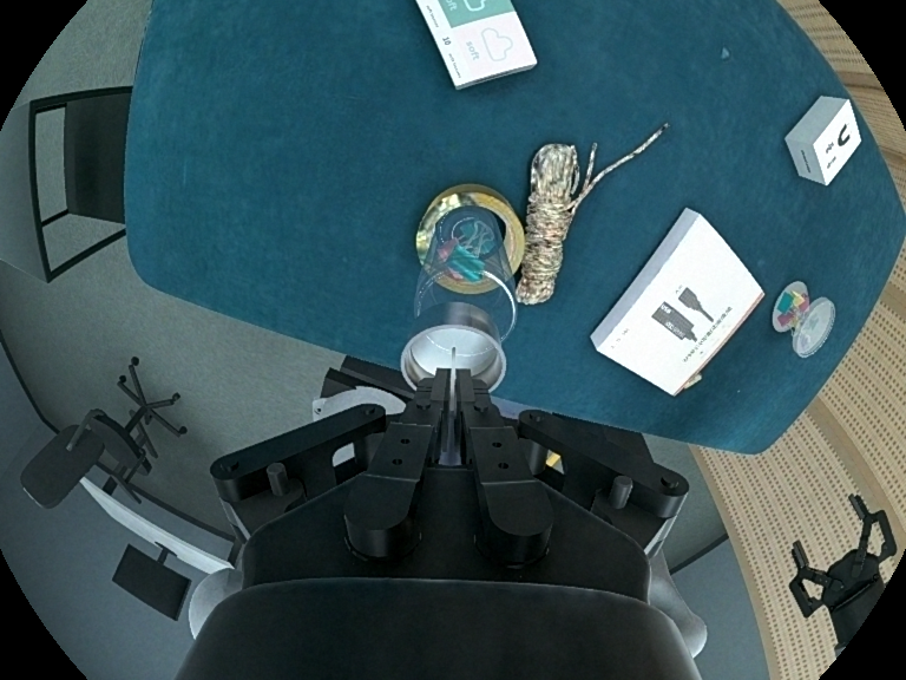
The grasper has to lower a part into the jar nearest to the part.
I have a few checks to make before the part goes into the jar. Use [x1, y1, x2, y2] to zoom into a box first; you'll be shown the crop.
[330, 210, 590, 470]
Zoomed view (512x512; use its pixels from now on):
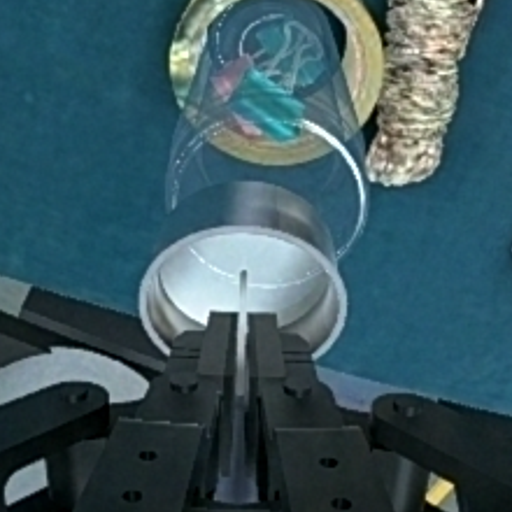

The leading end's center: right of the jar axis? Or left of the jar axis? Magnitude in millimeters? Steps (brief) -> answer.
Leading end at (244, 255), jar at (267, 207)
Gap along the axis ≈ 25.9 mm
Pushed straight in, it lands at (248, 208)
Its miss has a component of 18.9 px left
Scale that way ≈ 3.35 px/mm
Offset = 18.9 / 3.35 = 5.6 mm
So: 5.6 mm left

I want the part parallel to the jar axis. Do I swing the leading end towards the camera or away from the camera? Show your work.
Leading end at (244, 255)
30 mm back along its center line: (241, 336)
If it were straight, that would be at (239, 327)
The difference has a component of 8.5 px away from the camera
At about 3.3 px/mm, that's 8.5 / 3.3 = 2.6 mm
Its rear end leans asin(2.6 / 30) = 5° that way, so its leading end points towards the camera
So: away

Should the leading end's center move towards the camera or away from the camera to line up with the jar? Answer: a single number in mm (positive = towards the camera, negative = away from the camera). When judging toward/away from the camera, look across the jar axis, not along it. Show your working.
Leading end at (244, 255), jar at (267, 207)
Gap along the axis ≈ 25.9 mm
Pushed straight in, it lands at (248, 208)
Its miss has a component of 1.3 px away from the camera
Scale that way ≈ 2.91 px/mm
Offset = 1.3 / 2.91 = 0.4 mm
So: 0.4

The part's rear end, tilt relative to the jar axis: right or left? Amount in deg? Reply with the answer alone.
1 degree right

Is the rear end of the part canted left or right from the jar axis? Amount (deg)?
1 degree right

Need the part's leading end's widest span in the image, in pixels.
178

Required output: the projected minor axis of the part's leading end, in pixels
139

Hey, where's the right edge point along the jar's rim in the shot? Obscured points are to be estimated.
(357, 212)

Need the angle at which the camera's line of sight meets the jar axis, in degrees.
29

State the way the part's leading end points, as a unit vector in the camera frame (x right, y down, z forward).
[0.02, -0.62, 0.78]

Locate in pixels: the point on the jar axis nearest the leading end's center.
(265, 255)
